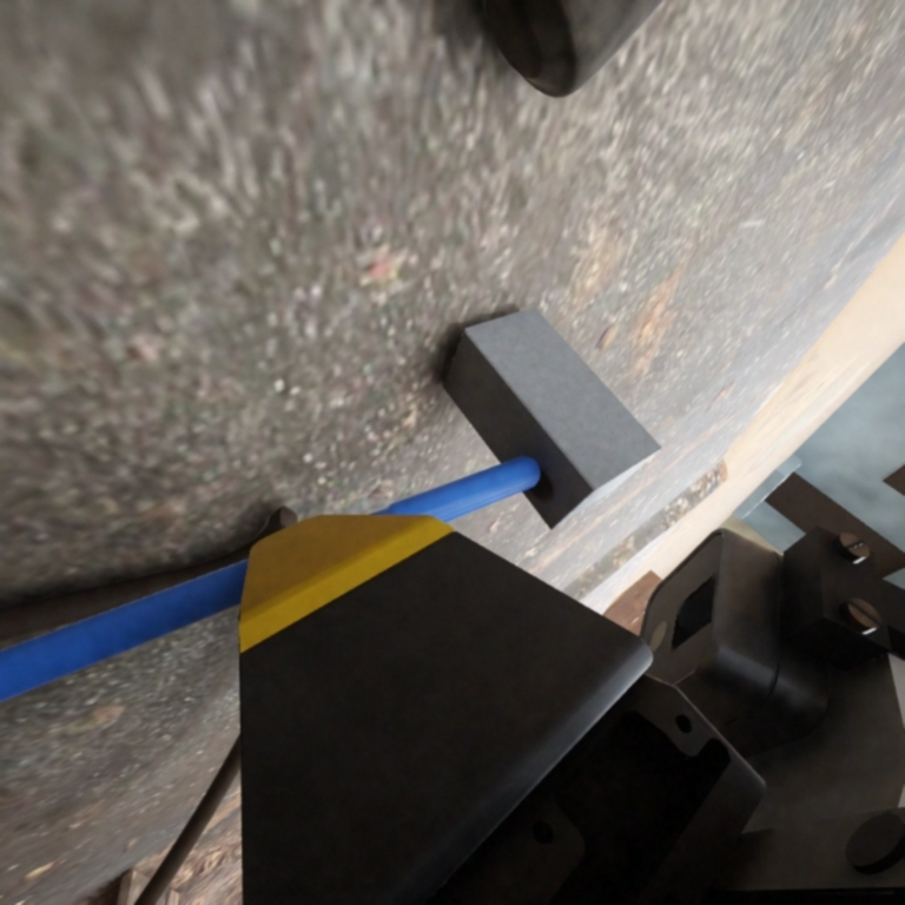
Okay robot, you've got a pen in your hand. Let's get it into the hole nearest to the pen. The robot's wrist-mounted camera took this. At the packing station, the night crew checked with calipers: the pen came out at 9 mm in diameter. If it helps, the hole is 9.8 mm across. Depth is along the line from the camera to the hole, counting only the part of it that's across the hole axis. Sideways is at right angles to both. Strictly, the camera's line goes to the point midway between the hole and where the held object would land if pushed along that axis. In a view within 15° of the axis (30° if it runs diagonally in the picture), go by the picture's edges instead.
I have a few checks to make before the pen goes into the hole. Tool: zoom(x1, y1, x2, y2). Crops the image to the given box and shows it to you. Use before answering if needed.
zoom(430, 410, 570, 550)
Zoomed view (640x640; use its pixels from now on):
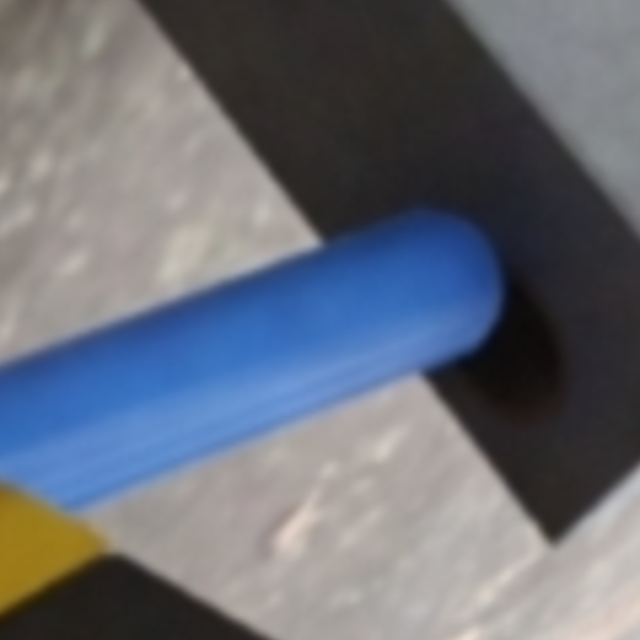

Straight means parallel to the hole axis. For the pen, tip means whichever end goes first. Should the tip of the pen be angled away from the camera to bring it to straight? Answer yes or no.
yes

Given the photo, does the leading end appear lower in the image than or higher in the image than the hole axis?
higher

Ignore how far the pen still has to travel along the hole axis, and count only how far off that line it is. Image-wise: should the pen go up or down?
Down

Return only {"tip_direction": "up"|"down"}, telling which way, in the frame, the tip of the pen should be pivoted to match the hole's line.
{"tip_direction": "up"}

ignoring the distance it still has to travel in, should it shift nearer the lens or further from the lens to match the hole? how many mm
further from the lens, 2.1 mm

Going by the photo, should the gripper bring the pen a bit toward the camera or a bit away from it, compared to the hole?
A bit away from the camera, 2.1 mm.
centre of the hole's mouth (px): (498, 337)
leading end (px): (465, 271)
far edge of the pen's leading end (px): (430, 292)
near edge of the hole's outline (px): (543, 313)
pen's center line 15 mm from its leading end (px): (264, 349)
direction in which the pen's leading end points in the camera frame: [0.85, -0.28, 0.45]
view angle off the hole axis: 53°
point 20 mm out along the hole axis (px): (253, 477)
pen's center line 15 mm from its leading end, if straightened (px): (280, 371)
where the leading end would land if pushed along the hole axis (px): (479, 263)
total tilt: 6°
